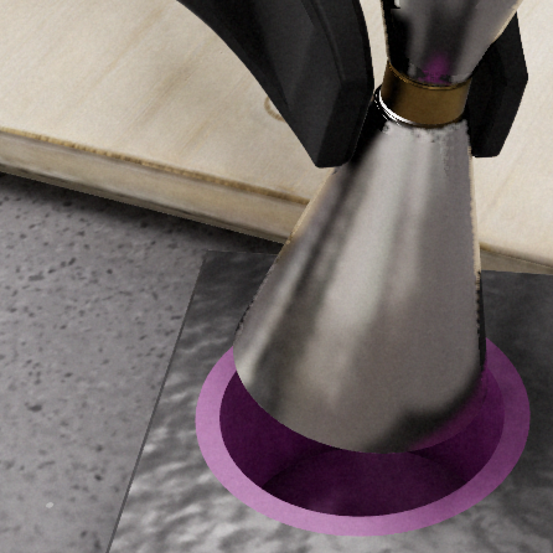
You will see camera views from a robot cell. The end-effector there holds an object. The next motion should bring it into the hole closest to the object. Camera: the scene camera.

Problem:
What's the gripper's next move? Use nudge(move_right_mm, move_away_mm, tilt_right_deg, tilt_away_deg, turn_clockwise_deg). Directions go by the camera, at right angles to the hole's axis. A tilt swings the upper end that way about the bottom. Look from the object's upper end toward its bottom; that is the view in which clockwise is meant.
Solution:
nudge(-0.3, -5.8, -11, 0, 0)
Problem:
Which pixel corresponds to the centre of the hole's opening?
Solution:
[360, 410]
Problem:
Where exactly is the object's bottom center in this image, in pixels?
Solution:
[360, 360]
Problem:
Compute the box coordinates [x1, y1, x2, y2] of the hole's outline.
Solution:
[219, 316, 504, 515]
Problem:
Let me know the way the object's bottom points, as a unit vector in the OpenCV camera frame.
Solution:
[-0.08, 0.72, 0.69]
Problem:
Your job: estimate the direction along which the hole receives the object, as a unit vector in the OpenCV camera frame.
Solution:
[0.12, 0.73, 0.68]
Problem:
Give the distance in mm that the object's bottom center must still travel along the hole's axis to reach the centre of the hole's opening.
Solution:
7.1 mm
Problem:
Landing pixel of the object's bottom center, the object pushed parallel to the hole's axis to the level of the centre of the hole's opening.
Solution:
[361, 388]
